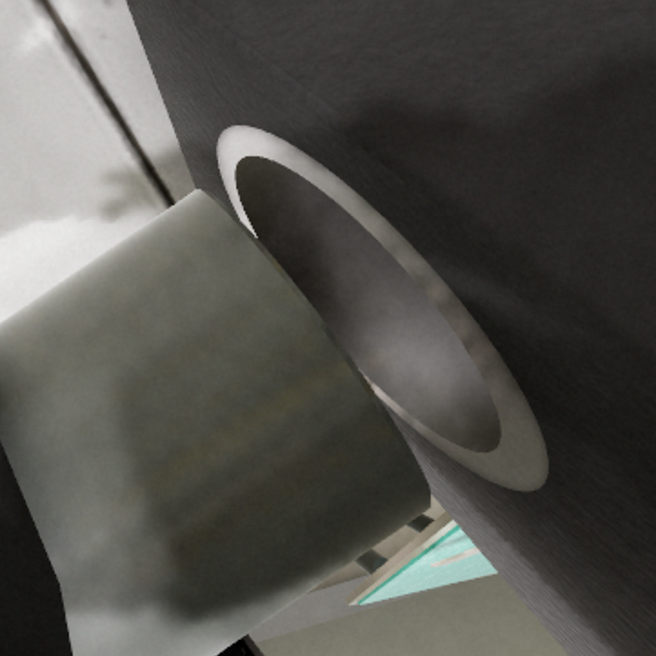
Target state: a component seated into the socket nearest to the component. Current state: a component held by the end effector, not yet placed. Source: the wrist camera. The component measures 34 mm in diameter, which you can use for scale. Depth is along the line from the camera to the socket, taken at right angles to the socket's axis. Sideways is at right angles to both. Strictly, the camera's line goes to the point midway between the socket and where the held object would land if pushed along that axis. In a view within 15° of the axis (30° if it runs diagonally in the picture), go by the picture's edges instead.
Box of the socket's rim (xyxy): [234, 155, 500, 451]
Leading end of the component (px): [297, 329]
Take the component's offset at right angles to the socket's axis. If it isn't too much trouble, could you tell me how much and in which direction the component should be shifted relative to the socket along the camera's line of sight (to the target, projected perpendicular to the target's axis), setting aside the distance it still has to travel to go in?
1.7 mm away from the camera
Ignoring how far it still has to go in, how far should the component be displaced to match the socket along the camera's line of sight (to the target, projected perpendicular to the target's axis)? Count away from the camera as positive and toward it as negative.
+1.7 mm
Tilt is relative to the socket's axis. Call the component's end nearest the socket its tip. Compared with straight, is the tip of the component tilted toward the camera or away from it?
The tip is tilted 3.4° toward the camera.
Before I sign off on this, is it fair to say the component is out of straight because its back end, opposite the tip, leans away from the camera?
Yes
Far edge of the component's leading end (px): [286, 337]
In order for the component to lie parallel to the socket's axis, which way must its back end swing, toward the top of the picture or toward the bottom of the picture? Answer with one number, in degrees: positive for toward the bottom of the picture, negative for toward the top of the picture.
2.4
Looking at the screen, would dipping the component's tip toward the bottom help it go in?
No
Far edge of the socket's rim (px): [311, 316]
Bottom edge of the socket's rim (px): [471, 450]
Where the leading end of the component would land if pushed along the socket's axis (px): [343, 294]
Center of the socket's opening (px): [339, 295]
